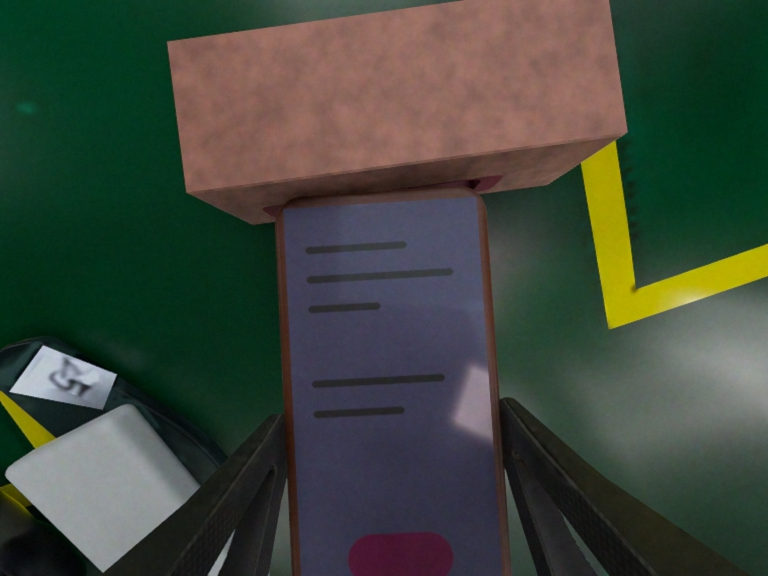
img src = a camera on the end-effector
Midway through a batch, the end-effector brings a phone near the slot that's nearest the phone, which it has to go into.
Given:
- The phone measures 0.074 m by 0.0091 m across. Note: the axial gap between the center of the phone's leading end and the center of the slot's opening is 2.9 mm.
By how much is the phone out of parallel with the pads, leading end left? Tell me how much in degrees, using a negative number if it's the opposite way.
-0.1
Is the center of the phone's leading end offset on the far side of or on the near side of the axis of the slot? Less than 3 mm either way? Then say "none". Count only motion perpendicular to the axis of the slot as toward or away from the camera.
Near side
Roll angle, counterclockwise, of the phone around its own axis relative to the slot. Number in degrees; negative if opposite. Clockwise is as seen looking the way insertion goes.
0.5
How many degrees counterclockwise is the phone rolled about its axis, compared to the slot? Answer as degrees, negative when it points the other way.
0.5
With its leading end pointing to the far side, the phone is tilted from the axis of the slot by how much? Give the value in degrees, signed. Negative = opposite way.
1.3
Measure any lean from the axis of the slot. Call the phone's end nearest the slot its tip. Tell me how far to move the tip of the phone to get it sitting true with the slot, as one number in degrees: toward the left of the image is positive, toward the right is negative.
4.2°
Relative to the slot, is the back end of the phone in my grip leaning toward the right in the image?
No
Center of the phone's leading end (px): [378, 193]
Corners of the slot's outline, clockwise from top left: [281, 205], [483, 178], [472, 191], [293, 215]
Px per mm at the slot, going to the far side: 0.8
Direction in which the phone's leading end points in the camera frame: [-0.06, -1.00, 0.03]
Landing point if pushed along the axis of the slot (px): [377, 185]
